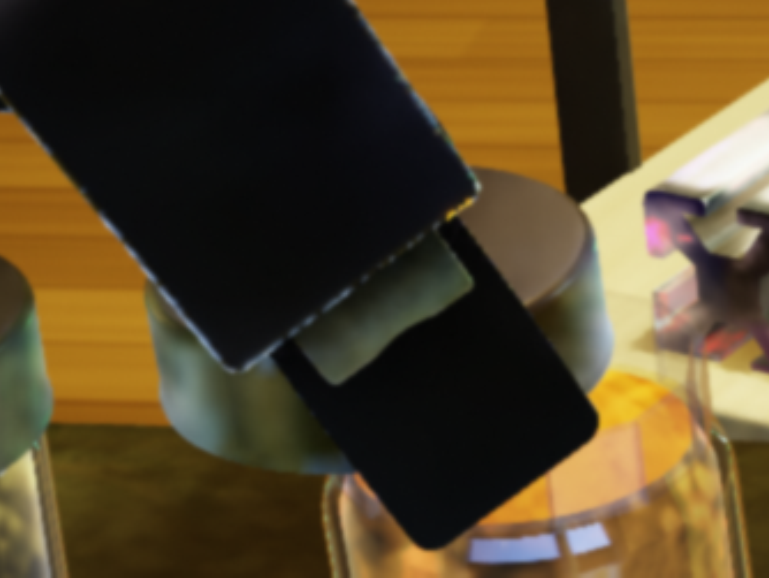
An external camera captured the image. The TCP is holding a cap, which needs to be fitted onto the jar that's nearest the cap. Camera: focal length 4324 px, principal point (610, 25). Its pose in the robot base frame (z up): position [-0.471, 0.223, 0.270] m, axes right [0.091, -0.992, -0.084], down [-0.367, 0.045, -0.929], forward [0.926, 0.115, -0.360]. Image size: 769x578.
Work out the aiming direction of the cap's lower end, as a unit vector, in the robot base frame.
[0.02, -0.01, -1.00]
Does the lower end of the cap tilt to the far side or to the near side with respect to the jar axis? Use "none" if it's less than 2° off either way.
none
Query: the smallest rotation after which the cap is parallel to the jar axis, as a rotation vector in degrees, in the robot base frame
[0, 1, 0]
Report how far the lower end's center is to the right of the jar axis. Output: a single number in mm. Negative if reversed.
-12.6
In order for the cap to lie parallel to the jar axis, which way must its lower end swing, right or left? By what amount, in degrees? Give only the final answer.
0.6° left
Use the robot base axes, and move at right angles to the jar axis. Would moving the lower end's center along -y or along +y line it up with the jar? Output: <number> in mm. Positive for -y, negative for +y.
11.5
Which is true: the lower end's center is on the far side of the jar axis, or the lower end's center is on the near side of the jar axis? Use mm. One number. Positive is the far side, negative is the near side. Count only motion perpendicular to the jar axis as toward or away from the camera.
-5.0
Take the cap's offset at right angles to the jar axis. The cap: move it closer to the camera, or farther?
Farther
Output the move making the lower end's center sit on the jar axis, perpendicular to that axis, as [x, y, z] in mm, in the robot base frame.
[7.1, -11.5, 0.0]
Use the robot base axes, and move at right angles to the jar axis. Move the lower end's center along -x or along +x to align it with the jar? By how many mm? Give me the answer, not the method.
7.1 mm +x
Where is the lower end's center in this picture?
(387, 366)
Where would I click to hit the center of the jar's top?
(512, 366)
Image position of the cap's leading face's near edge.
(396, 473)
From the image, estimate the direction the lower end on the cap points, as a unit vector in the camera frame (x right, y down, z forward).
[0.09, 0.92, 0.38]
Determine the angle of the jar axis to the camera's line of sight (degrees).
64.5
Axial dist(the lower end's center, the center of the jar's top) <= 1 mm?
No
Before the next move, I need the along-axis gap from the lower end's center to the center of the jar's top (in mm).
3.9
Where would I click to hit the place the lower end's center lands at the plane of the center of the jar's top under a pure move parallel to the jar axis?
(391, 401)
